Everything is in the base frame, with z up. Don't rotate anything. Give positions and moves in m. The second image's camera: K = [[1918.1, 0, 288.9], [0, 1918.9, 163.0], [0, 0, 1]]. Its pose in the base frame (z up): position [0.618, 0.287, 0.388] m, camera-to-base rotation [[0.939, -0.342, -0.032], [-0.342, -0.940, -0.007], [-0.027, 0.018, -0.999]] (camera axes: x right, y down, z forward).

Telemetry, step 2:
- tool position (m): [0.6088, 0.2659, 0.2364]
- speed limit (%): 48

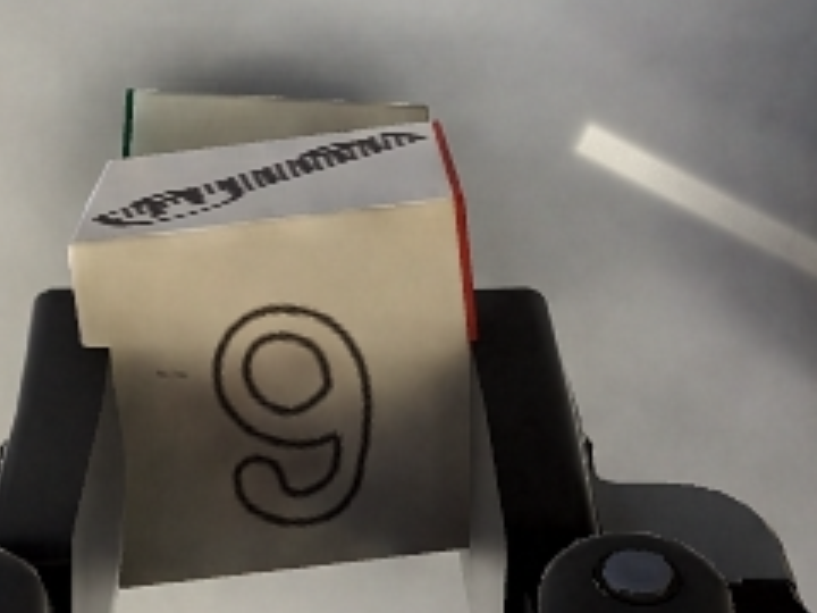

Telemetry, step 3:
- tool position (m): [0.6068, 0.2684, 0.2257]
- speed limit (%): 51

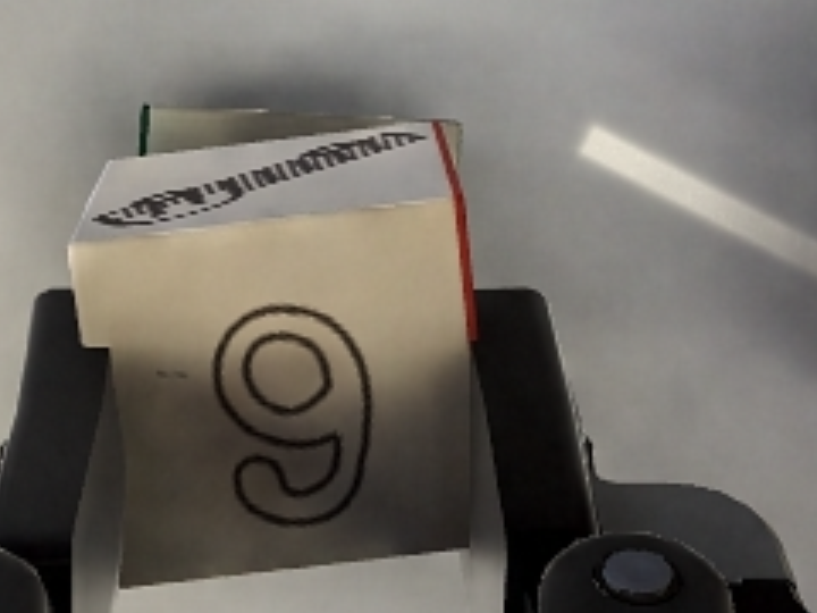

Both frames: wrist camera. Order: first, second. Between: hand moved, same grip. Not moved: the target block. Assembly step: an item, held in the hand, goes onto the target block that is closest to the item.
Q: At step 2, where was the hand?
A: [0.6088, 0.2659, 0.2364]

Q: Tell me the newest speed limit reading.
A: 51%

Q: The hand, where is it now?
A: [0.6068, 0.2684, 0.2257]

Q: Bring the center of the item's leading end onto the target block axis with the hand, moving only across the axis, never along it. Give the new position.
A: [0.6073, 0.2701, 0.2257]
